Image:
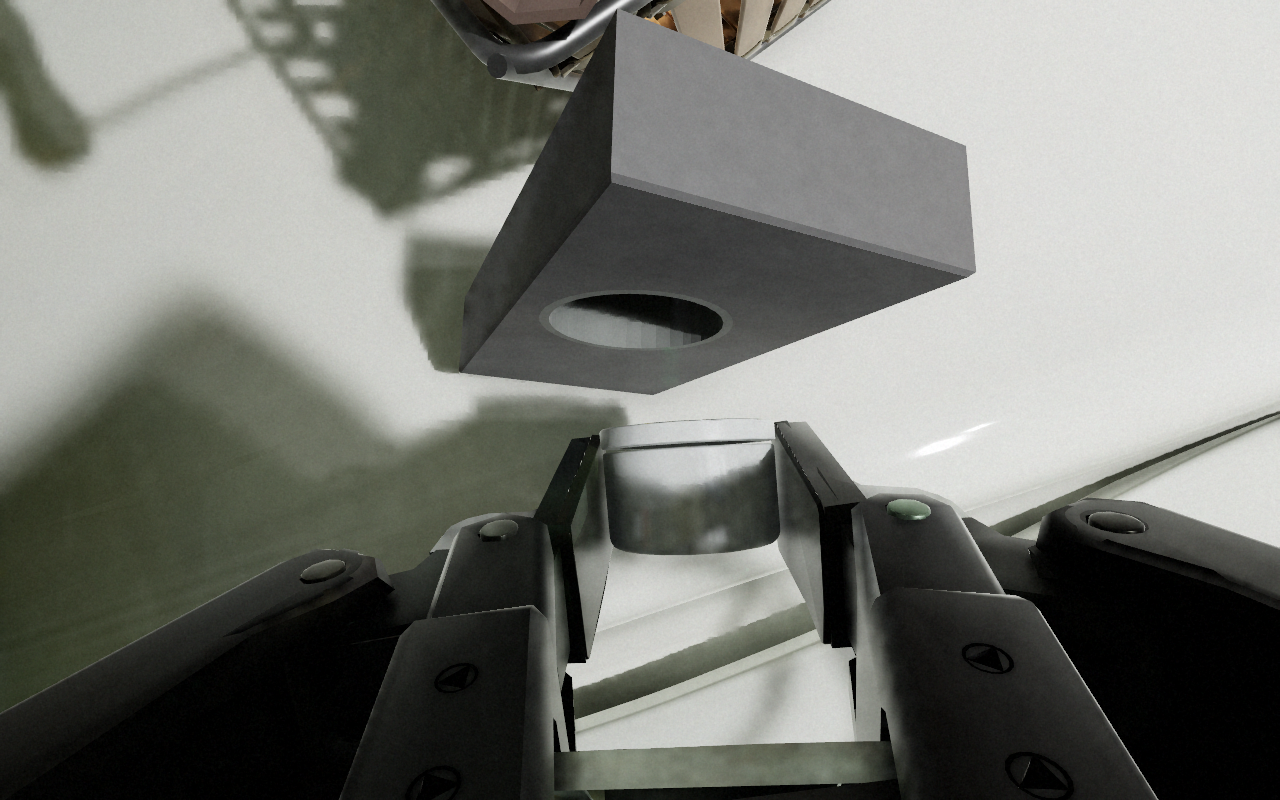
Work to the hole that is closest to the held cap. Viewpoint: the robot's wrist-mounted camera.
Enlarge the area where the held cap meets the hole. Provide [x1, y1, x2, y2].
[460, 180, 880, 600]
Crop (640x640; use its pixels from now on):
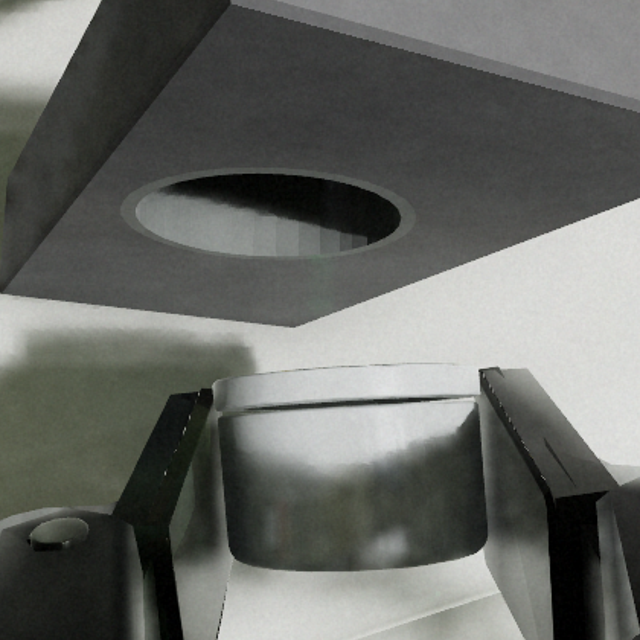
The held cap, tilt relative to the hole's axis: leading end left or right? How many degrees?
left, 4 degrees
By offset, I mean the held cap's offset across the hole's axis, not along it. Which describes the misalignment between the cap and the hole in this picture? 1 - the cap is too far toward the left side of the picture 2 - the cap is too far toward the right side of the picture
2
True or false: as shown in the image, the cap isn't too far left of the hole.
True
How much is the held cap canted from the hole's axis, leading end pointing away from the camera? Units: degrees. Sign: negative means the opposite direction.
-5
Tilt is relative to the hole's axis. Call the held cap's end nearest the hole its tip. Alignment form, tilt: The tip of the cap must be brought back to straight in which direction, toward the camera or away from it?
The tip must be brought back 5° away from the camera.
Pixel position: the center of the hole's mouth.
(268, 220)
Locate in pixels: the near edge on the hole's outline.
(262, 173)
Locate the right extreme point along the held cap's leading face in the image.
(476, 367)
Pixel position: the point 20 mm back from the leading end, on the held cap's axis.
(354, 549)
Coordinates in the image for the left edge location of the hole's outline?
(136, 218)
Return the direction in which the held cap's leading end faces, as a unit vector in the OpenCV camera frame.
[-0.06, -0.99, 0.11]
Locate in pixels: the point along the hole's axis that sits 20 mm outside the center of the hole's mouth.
(263, 384)
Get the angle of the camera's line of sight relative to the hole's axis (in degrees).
72 degrees
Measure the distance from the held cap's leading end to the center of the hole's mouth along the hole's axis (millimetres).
18.8 mm
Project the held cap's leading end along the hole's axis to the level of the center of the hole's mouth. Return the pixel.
(345, 220)
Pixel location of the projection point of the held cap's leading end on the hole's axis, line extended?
(263, 373)
